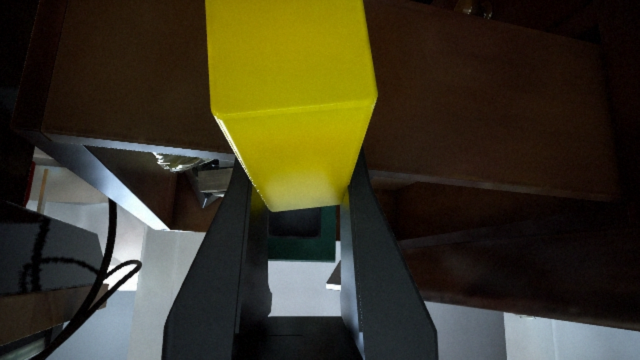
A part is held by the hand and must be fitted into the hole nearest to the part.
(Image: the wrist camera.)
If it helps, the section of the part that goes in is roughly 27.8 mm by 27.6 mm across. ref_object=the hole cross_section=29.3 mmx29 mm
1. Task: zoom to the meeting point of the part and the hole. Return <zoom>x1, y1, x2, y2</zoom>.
<zoom>170, 0, 500, 330</zoom>
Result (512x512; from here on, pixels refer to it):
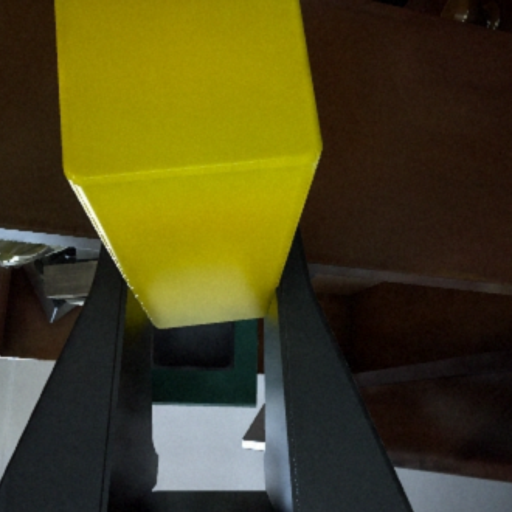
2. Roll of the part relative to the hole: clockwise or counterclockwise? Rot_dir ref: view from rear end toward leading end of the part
counterclockwise
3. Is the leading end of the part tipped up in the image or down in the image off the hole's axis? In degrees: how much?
down, 1°
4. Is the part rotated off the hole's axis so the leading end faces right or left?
left
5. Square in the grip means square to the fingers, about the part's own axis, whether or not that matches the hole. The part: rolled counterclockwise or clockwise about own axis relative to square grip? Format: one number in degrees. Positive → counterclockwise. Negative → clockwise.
7
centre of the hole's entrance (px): (192, 327)
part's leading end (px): (205, 266)
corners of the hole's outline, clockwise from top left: (156, 288), (232, 290), (230, 367), (152, 366)
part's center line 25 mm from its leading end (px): (202, 232)
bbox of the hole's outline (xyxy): [152, 288, 232, 367]
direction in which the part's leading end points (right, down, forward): [-0.02, 0.25, 0.97]
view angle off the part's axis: 16°
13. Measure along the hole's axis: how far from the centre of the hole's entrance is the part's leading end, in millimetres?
Can't tell exactly when looking along the axis: about 83 to 107 mm. A look from the side would settle it.
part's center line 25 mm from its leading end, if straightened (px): (195, 234)
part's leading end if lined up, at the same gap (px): (155, 269)
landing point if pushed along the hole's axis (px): (224, 325)
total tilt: 3°
